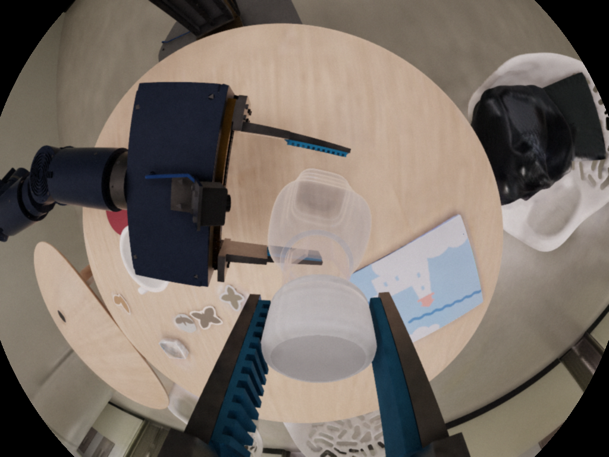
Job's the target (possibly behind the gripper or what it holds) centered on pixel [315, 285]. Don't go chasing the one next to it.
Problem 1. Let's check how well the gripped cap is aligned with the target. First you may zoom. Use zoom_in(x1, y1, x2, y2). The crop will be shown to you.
zoom_in(210, 230, 370, 390)
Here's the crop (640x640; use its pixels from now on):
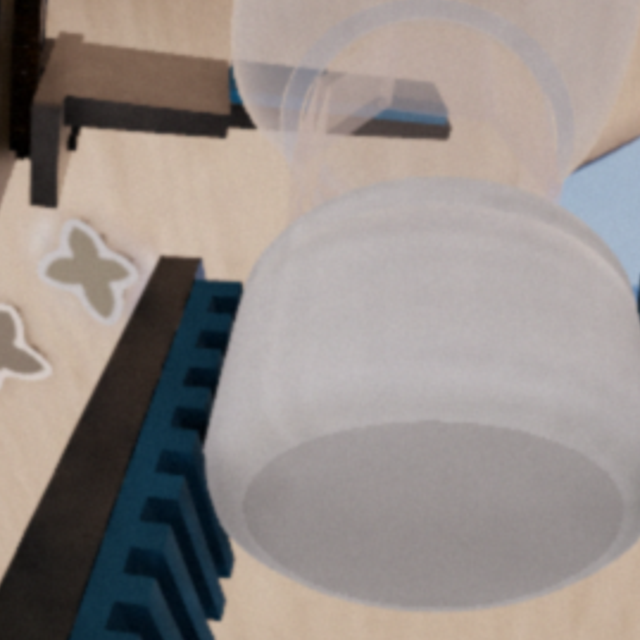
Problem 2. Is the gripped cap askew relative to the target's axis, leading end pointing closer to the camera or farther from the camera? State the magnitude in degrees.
Closer, 7.3 deg
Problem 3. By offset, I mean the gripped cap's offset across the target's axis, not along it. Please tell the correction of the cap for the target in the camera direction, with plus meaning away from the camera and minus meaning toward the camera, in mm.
-2 mm
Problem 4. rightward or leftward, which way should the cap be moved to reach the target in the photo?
leftward
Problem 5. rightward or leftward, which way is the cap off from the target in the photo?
rightward
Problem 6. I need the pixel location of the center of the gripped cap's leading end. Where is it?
[438, 311]
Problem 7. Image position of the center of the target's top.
[420, 221]
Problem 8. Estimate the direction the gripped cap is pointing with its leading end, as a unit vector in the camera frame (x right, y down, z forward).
[0.06, -0.43, 0.90]
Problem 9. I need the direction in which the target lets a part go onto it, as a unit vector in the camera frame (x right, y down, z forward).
[0.08, -0.31, 0.95]
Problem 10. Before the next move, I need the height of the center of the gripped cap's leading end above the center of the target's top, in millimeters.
12 mm
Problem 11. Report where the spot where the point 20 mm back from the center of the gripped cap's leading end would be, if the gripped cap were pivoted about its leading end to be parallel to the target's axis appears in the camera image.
[430, 488]
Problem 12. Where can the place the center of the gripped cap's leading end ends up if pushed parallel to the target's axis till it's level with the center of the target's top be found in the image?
[440, 236]
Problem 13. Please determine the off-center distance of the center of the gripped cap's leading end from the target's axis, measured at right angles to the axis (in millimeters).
3 mm
